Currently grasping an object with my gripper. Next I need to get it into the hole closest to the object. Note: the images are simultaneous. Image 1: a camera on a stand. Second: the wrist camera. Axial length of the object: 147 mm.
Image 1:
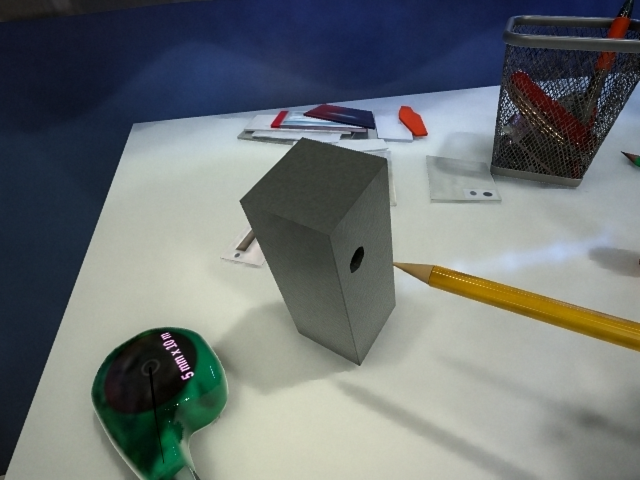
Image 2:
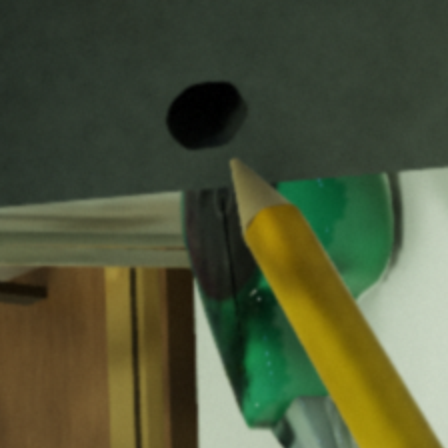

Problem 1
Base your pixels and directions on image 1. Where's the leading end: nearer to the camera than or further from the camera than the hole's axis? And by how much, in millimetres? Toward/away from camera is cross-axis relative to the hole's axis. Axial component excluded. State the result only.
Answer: further, 0.3 mm

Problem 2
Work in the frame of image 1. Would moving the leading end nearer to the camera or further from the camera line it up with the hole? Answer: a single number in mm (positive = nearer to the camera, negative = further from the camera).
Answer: 0.3

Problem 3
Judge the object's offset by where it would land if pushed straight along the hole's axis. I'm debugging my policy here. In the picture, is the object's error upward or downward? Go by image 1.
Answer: Upward

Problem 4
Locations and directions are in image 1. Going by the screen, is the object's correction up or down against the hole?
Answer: The correction is down on the screen.

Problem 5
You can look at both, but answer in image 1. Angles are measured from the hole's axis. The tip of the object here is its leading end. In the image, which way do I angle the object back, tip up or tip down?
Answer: Tip up

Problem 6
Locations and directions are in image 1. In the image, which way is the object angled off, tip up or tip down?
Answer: Tip down

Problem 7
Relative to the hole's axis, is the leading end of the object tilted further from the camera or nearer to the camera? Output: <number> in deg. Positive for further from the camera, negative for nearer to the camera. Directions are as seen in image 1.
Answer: -1

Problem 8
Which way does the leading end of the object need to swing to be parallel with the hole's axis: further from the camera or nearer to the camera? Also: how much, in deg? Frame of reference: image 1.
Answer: further, 1°

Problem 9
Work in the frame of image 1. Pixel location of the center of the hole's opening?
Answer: [357, 259]

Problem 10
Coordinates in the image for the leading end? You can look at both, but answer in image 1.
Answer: [392, 263]

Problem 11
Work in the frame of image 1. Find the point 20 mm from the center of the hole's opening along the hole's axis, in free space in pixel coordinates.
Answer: [408, 280]

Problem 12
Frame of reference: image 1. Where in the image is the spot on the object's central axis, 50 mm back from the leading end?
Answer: [555, 312]

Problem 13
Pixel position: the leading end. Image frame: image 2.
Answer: [234, 160]

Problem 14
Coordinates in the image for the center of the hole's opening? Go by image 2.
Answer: [207, 116]

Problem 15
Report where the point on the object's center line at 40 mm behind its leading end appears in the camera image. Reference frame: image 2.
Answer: [365, 385]

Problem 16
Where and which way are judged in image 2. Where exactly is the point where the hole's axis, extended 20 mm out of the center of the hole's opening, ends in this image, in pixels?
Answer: [266, 219]

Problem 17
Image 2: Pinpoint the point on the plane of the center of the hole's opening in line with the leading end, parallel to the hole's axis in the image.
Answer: [197, 96]

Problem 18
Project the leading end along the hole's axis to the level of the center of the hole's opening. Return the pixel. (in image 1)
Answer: [360, 251]
